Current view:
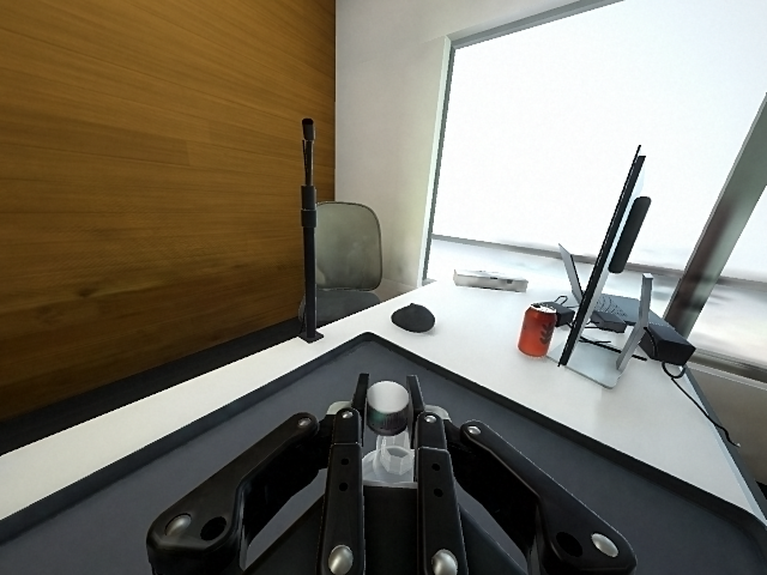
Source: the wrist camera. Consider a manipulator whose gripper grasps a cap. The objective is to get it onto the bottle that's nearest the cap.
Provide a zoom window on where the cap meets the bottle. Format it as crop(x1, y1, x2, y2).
crop(320, 370, 440, 490)
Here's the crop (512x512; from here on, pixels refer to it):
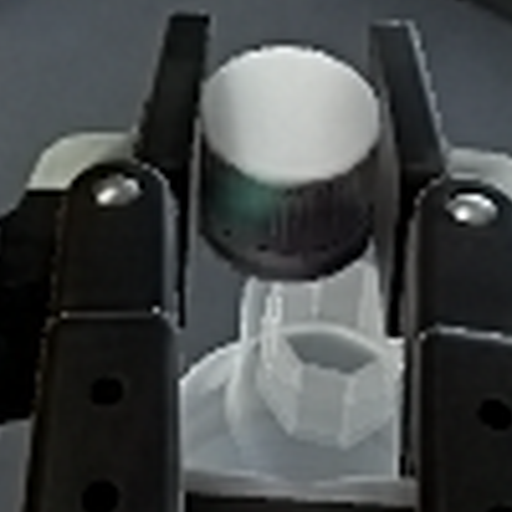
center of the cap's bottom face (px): (283,200)
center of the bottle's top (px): (335,314)
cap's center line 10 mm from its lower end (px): (287,144)
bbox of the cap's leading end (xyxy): [186, 126, 380, 286]
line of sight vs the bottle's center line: 40°
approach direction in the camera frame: [-0.07, 0.94, 0.32]
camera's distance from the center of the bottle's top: 18.9 cm
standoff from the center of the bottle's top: 20.7 mm
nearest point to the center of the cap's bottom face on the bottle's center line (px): (347,205)
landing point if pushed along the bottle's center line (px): (273,309)

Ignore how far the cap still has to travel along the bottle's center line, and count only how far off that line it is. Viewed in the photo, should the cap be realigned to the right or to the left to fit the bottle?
Right
